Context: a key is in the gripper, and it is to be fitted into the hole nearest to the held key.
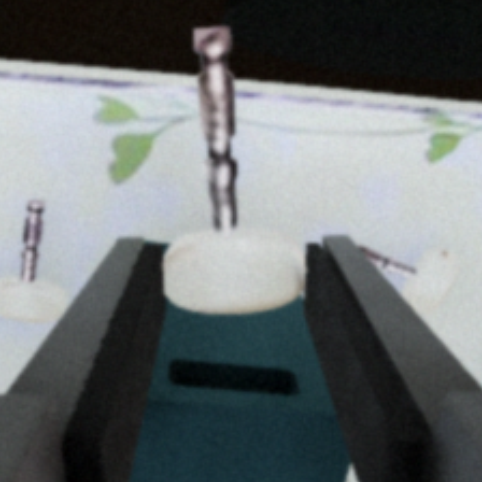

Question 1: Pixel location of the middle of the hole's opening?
[234, 377]
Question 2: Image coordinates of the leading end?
[236, 307]
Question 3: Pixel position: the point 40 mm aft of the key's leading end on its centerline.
[219, 57]
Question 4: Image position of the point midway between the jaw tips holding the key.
[233, 276]
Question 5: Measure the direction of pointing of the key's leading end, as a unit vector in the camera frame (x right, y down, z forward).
[0.07, 0.94, 0.34]
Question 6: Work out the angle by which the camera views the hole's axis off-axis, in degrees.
56 degrees
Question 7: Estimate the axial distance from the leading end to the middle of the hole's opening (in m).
0.019 m
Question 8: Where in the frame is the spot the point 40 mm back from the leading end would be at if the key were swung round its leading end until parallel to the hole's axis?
[281, 59]
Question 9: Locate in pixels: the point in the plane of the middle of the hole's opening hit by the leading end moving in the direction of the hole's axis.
[219, 400]
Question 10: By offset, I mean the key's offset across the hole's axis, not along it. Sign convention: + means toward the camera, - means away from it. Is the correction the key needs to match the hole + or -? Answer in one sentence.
The correction is -.
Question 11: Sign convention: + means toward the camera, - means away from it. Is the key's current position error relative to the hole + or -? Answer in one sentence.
The error is +.
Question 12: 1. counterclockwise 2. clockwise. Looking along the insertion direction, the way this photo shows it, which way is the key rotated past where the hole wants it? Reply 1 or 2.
2
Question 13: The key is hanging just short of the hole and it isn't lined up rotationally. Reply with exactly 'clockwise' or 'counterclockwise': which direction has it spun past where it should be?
clockwise
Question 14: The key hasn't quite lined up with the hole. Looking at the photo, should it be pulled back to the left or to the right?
It should be pulled back to the right.
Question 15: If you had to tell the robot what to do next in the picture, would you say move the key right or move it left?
I'd say move it right.
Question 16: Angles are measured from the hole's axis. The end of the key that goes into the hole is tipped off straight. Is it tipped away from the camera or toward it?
away
